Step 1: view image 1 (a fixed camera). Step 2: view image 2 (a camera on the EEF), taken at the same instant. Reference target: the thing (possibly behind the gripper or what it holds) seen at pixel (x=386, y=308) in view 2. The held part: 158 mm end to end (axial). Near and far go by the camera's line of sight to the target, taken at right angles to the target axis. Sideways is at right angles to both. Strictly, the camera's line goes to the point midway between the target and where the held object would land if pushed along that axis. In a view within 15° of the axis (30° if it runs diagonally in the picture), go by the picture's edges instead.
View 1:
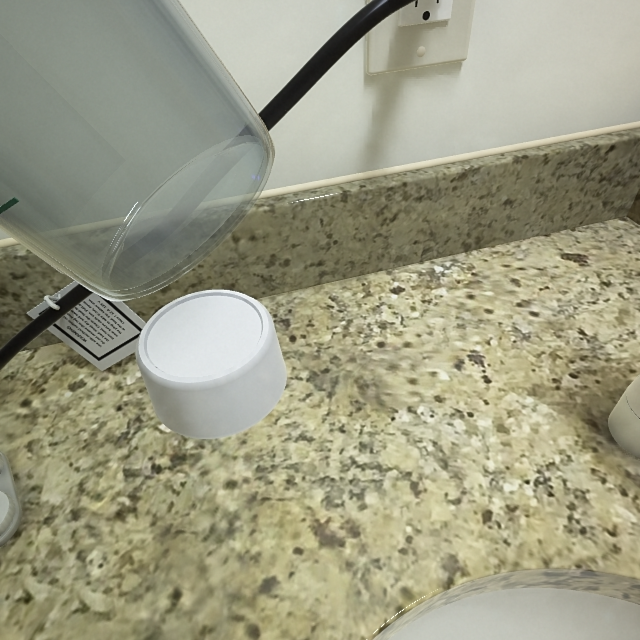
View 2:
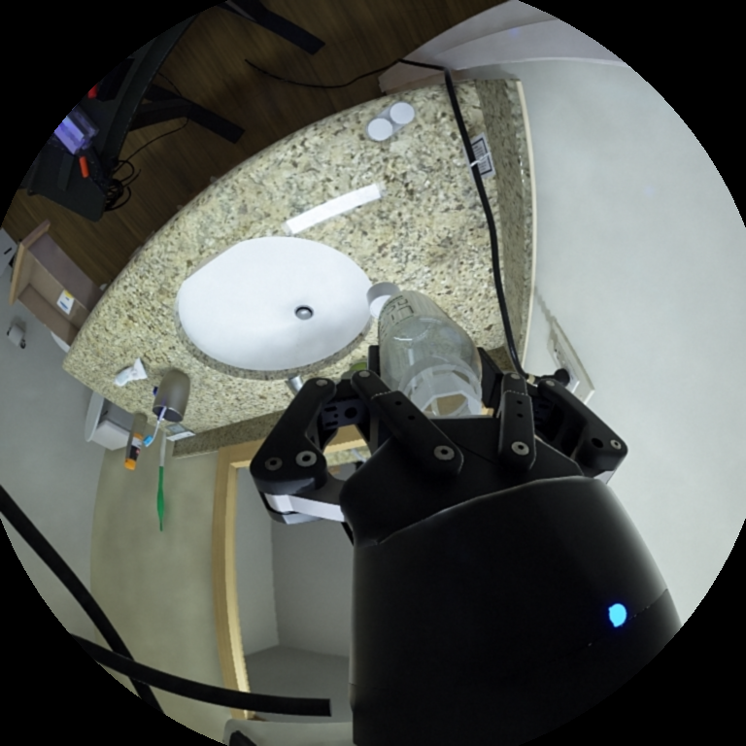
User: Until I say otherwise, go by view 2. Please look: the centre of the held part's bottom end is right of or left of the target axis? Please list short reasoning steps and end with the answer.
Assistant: Leading end at (408, 318), target at (386, 308)
Gap along the axis ≈ 21.5 mm
Pushed straight on, it lands at (404, 303)
Its miss has a component of 18.8 px right
Scale that way ≈ 1.01 px/mm
Offset = 18.8 / 1.01 = 18.6 mm
Final answer: right

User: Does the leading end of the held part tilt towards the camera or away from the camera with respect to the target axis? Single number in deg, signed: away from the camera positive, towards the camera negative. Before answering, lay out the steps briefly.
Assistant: If it were straight, the held part would be seen about 45° from end-on
It's seen about 17° from end-on
Its tail end leans 45 - 17 = 28° towards the camera, so its leading end points away from the camera
Final answer: 28

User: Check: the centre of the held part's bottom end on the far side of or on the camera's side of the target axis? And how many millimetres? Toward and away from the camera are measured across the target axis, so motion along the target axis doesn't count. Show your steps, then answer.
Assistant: View 2: leading end at (408, 318), target at (386, 308)
View 1: leading end at (186, 214), target at (204, 331)
Let g be the gap along the axis, d the offset away from view 2's camera, and s the offset to the right in view 2
s ≈ 18.6 mm
In view 2 it looks 13.6 mm out along the axis: 0.67 g + 0.74 d - 0.04 s = 13.6
In view 1 it looks 4.2 mm across the axis (right is positive): 0.97 d + 0.24 s = 4.2
Solving: g = 21.7 mm, d = -0.3 mm
Final answer: camera's side, 0.3 mm
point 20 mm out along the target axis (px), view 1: (183, 266)
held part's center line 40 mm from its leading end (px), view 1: (38, 62)
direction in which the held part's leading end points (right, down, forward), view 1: [0.52, 0.58, 0.63]
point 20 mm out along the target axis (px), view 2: (388, 321)
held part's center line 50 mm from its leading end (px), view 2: (415, 336)
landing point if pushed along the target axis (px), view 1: (205, 283)

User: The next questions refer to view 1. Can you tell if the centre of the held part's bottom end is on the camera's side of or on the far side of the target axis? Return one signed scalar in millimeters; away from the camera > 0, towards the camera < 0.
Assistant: 18.2

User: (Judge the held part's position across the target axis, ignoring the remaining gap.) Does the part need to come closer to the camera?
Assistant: Yes.
